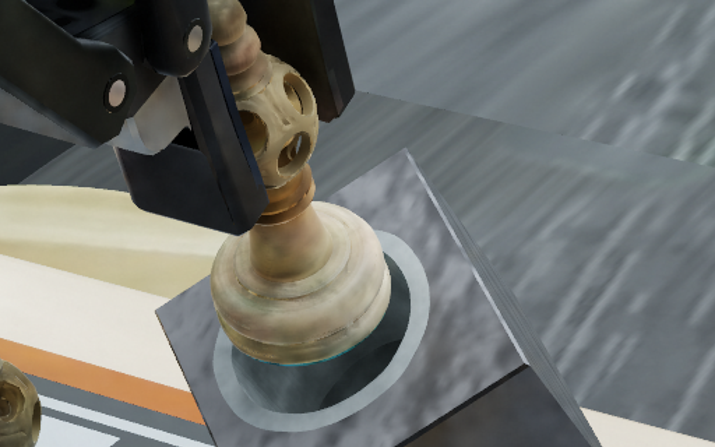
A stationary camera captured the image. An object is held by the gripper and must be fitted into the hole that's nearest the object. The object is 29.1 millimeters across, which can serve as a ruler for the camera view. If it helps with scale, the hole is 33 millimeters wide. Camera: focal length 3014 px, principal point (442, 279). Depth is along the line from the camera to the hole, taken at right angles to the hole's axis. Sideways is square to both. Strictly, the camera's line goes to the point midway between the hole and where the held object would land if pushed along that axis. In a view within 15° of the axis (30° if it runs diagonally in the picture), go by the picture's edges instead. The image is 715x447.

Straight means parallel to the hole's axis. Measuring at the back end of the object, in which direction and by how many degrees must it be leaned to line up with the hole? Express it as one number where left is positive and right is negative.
+15°
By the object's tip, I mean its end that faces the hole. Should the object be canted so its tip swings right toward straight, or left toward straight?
Right
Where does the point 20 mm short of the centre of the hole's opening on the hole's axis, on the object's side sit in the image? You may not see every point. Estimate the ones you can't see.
(266, 263)
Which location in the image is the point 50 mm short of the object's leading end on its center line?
(241, 89)
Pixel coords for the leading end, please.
(307, 302)
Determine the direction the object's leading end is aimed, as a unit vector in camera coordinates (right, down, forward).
[0.17, 0.66, 0.73]
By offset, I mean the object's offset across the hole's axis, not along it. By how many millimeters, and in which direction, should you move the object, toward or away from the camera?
1 mm toward the camera
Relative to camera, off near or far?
Far
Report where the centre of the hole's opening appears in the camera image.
(320, 327)
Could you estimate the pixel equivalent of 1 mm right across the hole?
6.0
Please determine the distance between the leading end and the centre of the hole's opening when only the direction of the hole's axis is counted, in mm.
5 mm
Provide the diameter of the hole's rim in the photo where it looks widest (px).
200 px
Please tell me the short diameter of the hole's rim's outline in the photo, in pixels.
144 px
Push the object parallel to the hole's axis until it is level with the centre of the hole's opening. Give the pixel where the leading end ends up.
(321, 319)
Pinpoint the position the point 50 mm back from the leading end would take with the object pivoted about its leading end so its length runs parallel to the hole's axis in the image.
(163, 131)
